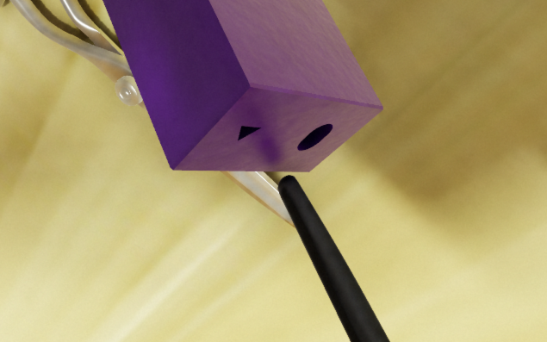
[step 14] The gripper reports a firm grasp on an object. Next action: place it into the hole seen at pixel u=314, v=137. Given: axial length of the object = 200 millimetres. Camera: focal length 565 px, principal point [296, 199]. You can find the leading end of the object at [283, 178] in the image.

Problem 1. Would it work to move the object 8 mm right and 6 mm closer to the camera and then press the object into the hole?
No. Tilt the object's tail end 2 deg left and 3 deg farther from the camera, pivoting on its leading end. Then make that move, and slide it straight in.
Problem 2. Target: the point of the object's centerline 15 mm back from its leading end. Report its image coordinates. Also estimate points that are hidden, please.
[322, 251]
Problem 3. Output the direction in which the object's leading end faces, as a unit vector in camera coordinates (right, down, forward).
[-0.44, -0.82, 0.37]
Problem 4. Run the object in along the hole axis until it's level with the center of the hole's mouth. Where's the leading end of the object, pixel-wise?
[279, 170]
